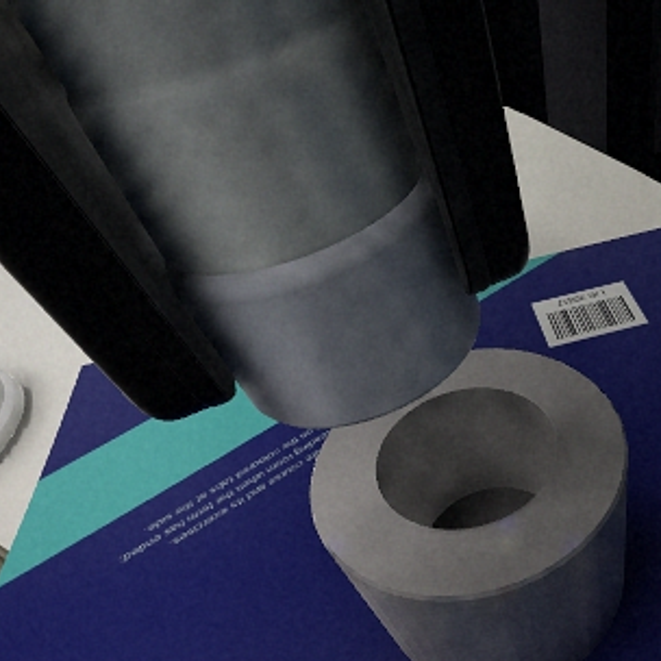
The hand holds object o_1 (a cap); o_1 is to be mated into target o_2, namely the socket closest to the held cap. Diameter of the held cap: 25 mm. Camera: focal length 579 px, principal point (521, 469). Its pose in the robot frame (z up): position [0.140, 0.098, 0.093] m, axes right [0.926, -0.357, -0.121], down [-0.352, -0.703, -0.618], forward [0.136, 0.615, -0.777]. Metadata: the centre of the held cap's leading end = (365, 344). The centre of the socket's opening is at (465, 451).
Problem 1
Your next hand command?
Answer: Tilt the cap's top 3° right and 4° closer to the camera, pivoting on its leading end. Move the cap 6.9 mm right and 3.3 mm farther from the camera. Then slide it straight in.

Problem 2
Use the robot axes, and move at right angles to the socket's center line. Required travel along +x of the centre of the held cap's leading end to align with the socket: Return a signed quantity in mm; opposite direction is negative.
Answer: 6.9

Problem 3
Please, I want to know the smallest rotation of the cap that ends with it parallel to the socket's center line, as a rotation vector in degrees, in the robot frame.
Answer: [4, 3, 0]

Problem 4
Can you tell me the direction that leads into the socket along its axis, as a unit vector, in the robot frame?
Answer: [0.00, 0.00, -1.00]

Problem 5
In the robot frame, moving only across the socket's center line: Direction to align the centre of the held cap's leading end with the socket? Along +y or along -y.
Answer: +y
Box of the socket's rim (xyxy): [375, 387, 557, 529]
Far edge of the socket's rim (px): (442, 393)
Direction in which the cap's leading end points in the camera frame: [0.20, 0.64, 0.74]
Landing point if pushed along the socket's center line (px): (424, 485)
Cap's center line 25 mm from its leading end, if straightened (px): (247, 64)
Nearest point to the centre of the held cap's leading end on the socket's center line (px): (421, 307)
